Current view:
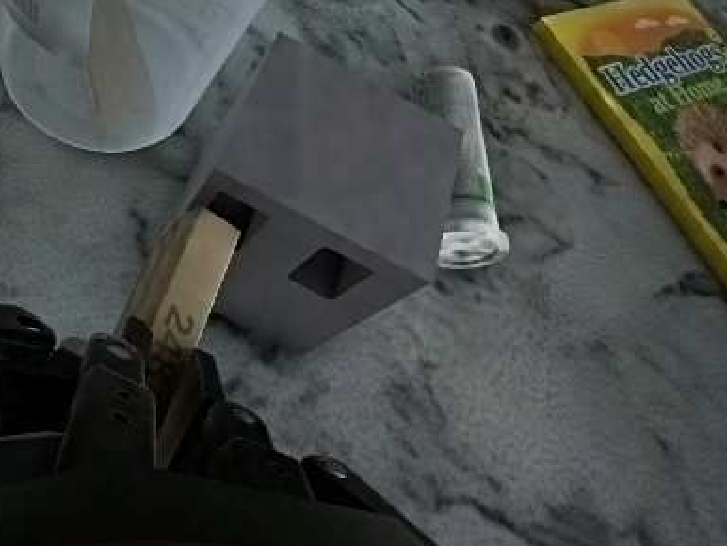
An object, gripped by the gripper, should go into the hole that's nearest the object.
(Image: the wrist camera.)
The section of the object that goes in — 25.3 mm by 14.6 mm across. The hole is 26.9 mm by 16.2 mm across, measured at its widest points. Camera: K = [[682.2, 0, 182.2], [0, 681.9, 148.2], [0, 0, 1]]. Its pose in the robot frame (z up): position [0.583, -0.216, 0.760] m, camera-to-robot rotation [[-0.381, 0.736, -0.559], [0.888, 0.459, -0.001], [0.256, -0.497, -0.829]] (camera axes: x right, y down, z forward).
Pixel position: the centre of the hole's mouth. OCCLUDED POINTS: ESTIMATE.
[229, 222]

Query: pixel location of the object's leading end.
[200, 226]

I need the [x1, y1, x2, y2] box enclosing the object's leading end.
[162, 204, 242, 245]

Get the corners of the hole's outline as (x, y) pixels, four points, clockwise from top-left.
[219, 189], [271, 217], [238, 252], [192, 227]

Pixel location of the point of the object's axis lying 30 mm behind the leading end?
[159, 320]

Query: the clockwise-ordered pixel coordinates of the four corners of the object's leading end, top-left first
[162, 222], [201, 204], [242, 230], [200, 245]

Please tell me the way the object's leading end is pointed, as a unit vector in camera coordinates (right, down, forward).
[0.39, -0.79, 0.48]

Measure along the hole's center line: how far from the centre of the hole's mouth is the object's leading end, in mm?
5.3 mm

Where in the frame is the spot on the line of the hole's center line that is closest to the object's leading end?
[223, 237]

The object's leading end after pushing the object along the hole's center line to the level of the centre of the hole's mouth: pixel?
[207, 211]

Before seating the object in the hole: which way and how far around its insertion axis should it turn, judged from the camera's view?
counterclockwise 15°

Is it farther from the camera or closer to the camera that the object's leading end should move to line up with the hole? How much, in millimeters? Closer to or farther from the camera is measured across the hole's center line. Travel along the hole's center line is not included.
Farther, 0.5 mm

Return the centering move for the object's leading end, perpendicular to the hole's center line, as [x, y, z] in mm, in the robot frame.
[0.0, 7.2, 0.3]

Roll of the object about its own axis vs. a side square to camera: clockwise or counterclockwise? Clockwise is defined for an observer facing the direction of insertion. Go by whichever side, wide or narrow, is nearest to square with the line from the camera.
Clockwise

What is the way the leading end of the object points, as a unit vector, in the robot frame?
[-1.00, -0.02, 0.09]

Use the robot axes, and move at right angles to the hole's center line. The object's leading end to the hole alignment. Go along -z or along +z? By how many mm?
+z, 0.3 mm

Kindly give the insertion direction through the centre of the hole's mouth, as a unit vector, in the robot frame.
[-1.00, 0.00, 0.00]

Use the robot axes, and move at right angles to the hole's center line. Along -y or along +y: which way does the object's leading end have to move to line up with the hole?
+y

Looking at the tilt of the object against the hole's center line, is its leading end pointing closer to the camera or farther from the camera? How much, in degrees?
Closer, 6°

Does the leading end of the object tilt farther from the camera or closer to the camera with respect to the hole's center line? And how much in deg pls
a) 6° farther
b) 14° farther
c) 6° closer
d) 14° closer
c

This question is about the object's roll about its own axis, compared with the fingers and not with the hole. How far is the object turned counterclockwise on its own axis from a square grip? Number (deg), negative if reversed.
-14
